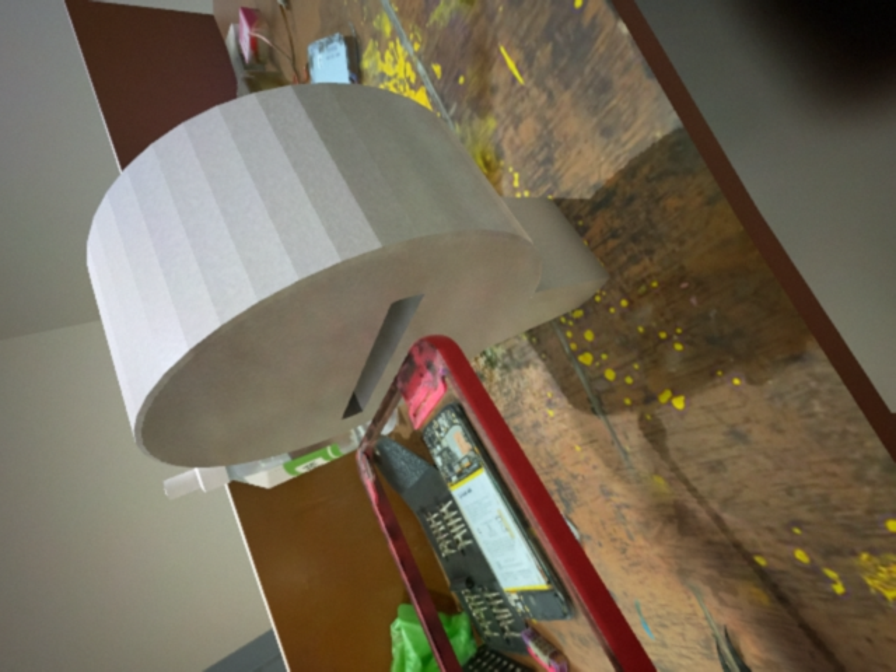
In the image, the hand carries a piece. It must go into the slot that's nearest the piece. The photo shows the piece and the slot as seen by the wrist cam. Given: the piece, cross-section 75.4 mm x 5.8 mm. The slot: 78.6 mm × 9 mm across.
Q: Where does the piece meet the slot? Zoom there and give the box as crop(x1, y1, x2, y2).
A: crop(160, 162, 670, 672)
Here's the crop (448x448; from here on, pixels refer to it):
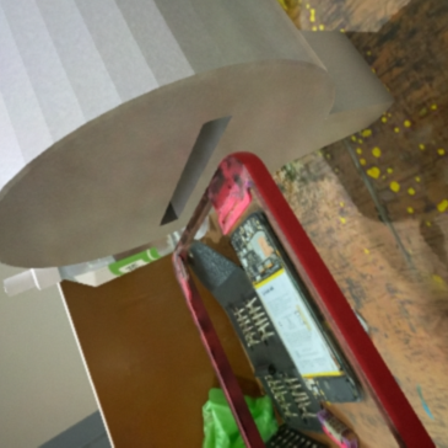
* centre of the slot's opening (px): (187, 183)
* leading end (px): (199, 209)
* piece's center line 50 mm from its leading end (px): (273, 363)
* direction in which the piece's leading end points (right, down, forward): [-0.47, -0.77, 0.43]
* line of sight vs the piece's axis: 69 degrees
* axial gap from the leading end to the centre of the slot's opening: 11 mm
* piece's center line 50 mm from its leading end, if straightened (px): (274, 360)
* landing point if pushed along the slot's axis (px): (185, 181)

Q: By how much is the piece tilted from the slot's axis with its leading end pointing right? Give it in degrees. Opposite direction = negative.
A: 1

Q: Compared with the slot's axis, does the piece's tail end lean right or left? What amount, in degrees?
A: left, 1 degree

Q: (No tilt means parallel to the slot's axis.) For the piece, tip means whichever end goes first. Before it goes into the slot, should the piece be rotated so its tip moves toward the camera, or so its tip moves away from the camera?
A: It should be rotated so its tip moves toward the camera.

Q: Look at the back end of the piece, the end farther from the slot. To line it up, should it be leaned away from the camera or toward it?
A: Away

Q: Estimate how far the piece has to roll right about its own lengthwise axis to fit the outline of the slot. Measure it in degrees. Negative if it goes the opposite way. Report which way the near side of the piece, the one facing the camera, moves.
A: -5

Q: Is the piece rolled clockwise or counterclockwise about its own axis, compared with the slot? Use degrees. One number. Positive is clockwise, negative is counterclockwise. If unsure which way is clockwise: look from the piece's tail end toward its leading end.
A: 5

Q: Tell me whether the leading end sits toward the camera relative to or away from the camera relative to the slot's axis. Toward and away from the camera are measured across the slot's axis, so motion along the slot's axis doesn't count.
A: toward

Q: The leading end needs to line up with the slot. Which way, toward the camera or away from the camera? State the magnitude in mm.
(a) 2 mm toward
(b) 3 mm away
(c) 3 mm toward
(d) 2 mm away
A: b
